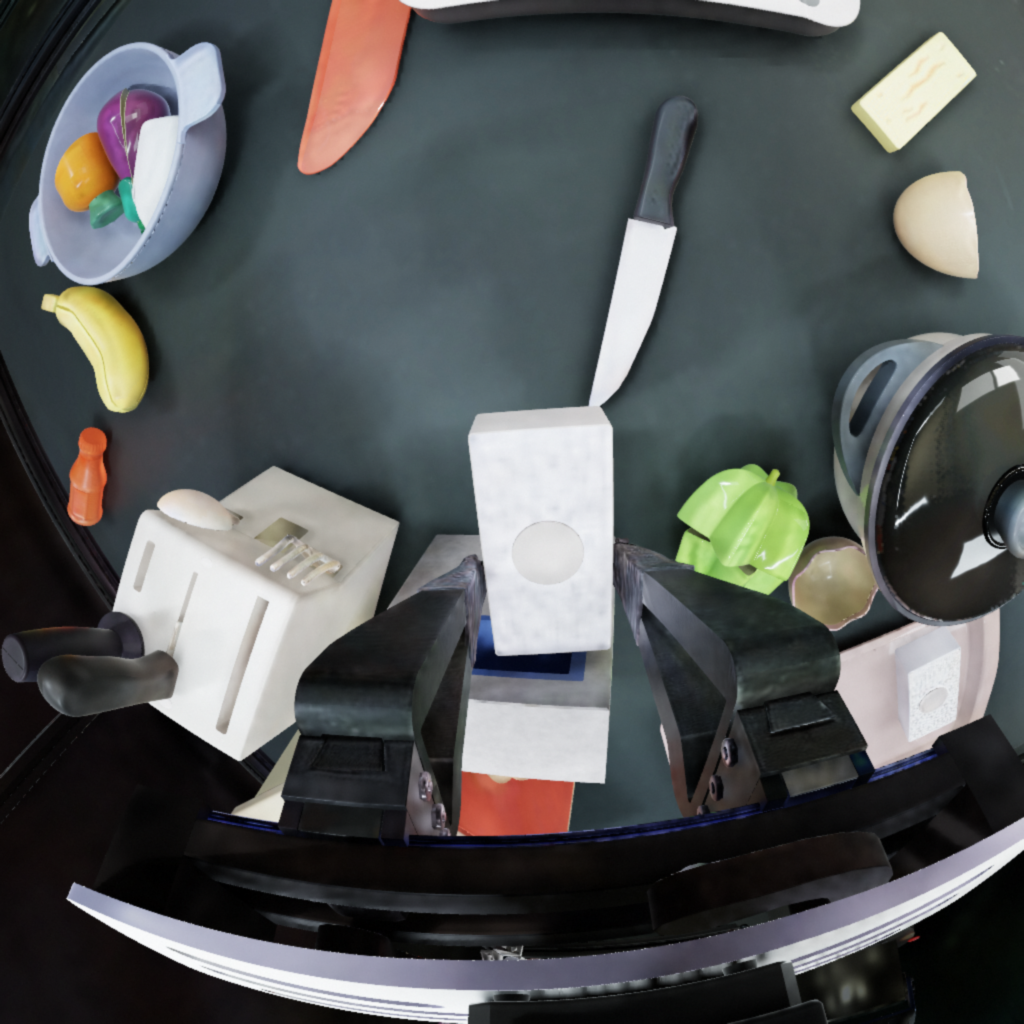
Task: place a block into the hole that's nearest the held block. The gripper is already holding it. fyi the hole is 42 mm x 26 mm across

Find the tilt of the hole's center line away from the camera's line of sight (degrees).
50.6 degrees
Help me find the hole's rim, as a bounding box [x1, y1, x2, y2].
[440, 618, 576, 674]
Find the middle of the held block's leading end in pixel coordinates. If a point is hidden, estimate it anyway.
(552, 633)
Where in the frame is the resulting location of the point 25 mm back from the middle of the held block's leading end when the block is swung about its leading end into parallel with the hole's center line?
(548, 568)
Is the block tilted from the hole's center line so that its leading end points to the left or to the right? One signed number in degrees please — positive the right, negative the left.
-0.1
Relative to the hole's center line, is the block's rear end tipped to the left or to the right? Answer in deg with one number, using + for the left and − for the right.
-0.1
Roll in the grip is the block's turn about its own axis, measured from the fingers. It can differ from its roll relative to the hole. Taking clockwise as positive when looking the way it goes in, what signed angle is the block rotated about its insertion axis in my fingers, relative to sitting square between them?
1.6°
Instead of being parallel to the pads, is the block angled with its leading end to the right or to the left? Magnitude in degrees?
right, 0.8 degrees
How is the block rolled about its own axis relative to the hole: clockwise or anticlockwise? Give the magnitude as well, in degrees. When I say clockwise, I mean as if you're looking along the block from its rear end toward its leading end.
anticlockwise, 9.0 degrees
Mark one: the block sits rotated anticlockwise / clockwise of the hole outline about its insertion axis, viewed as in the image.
anticlockwise
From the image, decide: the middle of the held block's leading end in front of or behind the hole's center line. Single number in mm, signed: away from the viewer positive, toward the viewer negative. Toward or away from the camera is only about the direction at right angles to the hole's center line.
-2.8
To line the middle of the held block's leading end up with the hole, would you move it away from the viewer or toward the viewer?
away
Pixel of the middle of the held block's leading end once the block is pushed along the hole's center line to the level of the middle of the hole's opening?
(552, 646)
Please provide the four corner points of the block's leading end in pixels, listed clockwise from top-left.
(498, 618), (603, 612), (611, 649), (495, 656)
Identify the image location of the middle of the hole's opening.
(510, 644)
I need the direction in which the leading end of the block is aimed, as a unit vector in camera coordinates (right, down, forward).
[0.08, 0.90, 0.42]
